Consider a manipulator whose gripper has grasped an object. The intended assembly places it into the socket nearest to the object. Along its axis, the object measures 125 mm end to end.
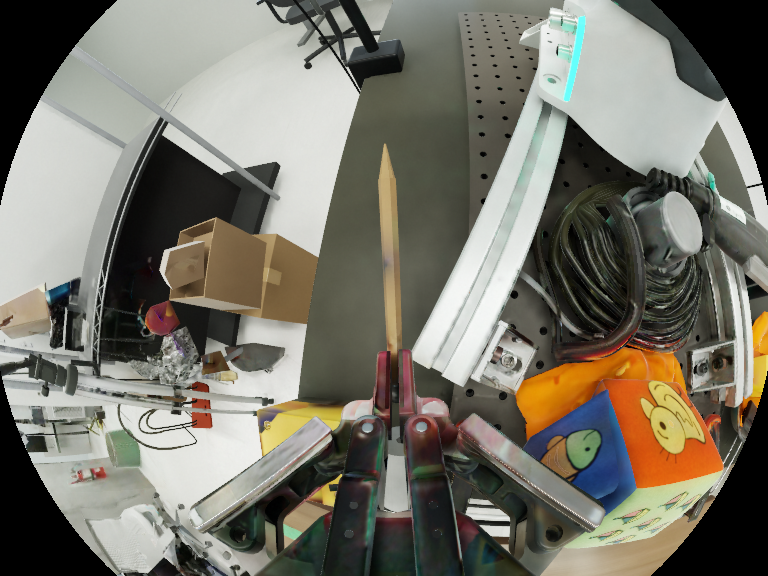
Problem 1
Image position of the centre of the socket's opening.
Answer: (402, 440)
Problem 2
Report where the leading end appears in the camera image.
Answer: (396, 399)
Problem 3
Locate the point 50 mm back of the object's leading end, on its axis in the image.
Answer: (393, 315)
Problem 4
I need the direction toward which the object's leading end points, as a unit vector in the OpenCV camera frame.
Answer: [0.05, 0.95, 0.30]
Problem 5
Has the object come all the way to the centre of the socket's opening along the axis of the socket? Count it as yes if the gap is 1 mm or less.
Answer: no
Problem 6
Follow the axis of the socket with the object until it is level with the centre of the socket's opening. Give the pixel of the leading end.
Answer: (397, 443)
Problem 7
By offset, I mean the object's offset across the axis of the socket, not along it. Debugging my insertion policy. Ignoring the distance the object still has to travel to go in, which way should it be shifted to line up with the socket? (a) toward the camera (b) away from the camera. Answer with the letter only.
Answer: b
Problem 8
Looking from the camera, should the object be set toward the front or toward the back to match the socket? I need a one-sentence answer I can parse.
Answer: It should be set toward the back.
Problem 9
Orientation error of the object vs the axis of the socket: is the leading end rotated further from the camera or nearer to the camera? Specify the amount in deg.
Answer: further, 14°
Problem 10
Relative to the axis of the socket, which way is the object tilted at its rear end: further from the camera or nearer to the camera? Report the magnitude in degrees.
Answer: nearer, 14°
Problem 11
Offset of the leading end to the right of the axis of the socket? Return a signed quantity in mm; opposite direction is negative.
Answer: -3.1
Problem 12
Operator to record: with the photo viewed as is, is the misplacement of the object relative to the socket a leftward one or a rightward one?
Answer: Leftward
